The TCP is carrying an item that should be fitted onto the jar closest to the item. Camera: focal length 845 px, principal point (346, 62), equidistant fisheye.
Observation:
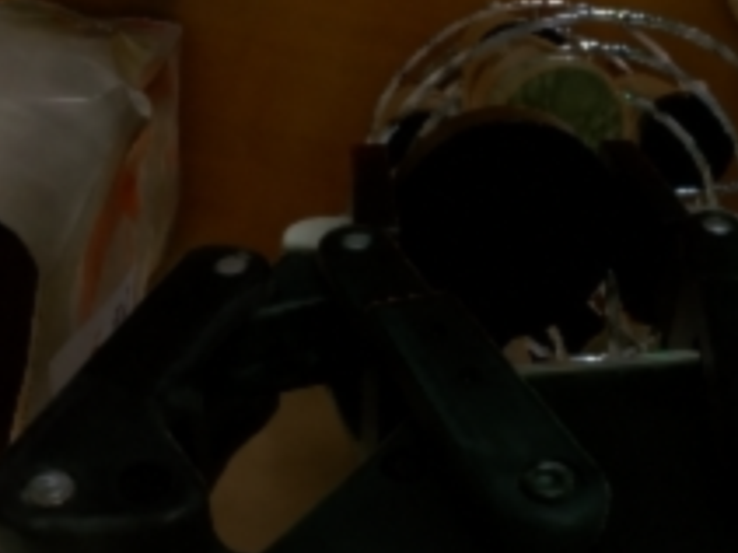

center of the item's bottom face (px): (497, 214)
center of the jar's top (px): (559, 132)
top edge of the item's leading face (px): (502, 103)
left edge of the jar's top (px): (493, 132)
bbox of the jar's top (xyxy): [493, 66, 622, 196]
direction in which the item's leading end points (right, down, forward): [0.00, -0.19, 0.98]
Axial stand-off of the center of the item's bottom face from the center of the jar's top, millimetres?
Can't tell exactly from this far: roughly 63 to 88 mm. A closer look would settle it.
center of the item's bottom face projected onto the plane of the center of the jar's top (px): (468, 144)
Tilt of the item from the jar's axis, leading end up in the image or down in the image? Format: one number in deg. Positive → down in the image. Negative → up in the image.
-4
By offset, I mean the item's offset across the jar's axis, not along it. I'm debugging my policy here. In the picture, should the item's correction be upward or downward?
Upward
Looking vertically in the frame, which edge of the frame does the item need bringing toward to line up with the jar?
The top edge
